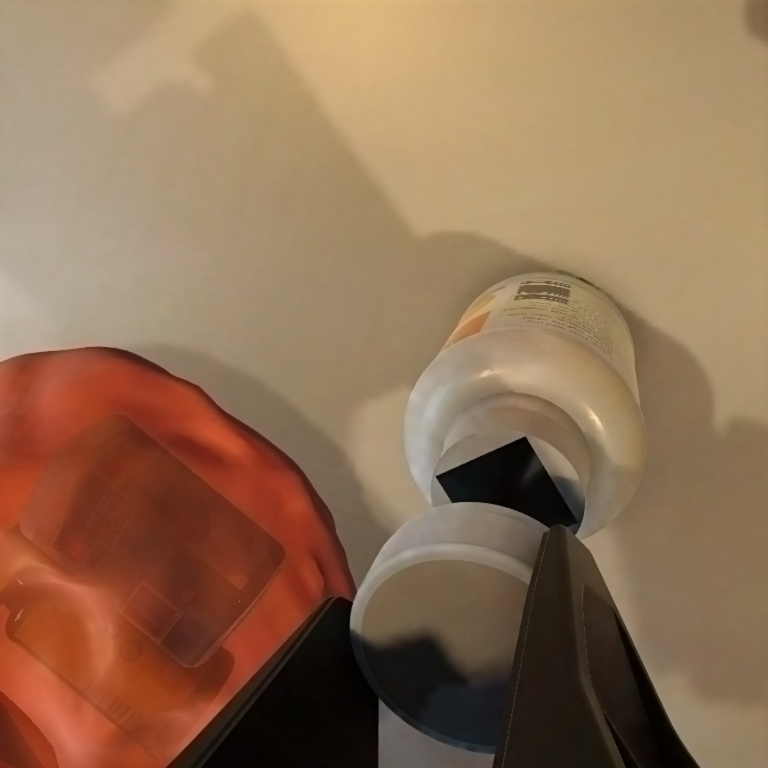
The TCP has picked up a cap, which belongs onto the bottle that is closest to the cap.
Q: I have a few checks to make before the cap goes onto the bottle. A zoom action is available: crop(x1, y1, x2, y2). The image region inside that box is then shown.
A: crop(260, 310, 660, 710)
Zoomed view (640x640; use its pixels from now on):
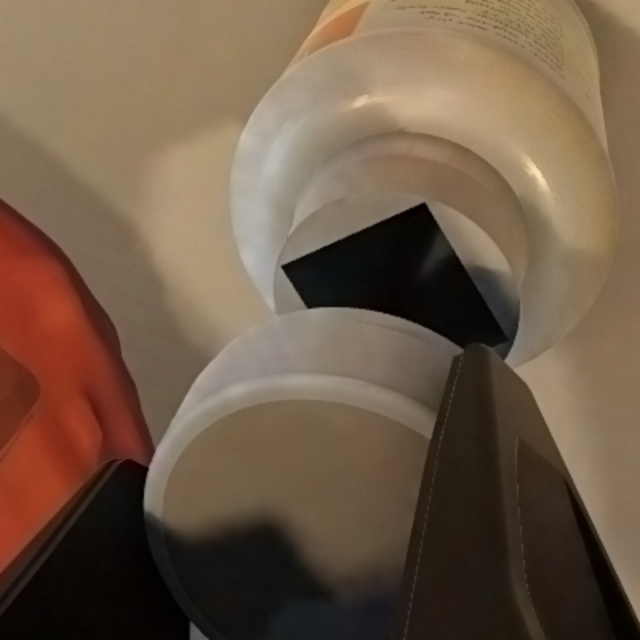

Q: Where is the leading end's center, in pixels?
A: (356, 463)

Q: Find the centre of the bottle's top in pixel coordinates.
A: (392, 302)

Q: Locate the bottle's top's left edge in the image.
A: (273, 270)

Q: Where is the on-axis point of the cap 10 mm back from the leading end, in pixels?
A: (339, 524)

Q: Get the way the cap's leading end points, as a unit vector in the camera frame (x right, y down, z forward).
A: [0.30, -0.33, 0.89]

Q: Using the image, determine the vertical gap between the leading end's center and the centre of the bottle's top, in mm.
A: 24.1 mm

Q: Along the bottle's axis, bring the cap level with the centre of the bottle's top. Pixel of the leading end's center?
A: (386, 344)

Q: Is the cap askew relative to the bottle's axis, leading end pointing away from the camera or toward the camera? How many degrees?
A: away, 1 degree

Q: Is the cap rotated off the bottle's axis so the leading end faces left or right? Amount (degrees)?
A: right, 1 degree

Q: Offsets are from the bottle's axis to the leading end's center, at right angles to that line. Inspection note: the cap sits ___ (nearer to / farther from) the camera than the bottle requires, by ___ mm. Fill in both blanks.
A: Farther from, 6.2 mm

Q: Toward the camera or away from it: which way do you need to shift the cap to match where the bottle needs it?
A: Toward

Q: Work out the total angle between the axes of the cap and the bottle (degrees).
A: 2 degrees
